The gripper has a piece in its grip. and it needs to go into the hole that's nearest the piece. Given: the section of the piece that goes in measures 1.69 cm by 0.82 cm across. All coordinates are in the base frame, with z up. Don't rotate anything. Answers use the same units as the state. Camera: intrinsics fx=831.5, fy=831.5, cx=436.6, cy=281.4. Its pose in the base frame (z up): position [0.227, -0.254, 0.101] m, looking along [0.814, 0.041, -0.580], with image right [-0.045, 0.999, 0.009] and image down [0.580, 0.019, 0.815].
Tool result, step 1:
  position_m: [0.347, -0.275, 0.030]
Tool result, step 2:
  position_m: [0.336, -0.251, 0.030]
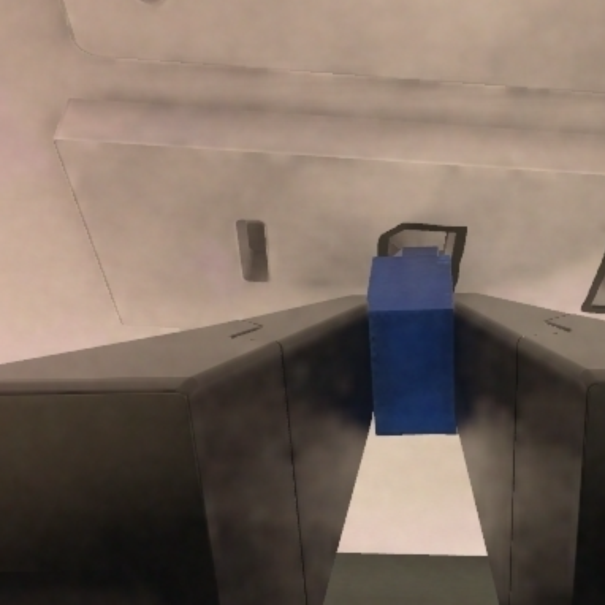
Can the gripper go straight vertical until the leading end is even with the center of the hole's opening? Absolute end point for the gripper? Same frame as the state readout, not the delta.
[0.336, -0.251, 0.026]
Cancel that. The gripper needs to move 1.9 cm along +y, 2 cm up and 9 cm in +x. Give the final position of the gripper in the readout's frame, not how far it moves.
[0.426, -0.232, 0.050]
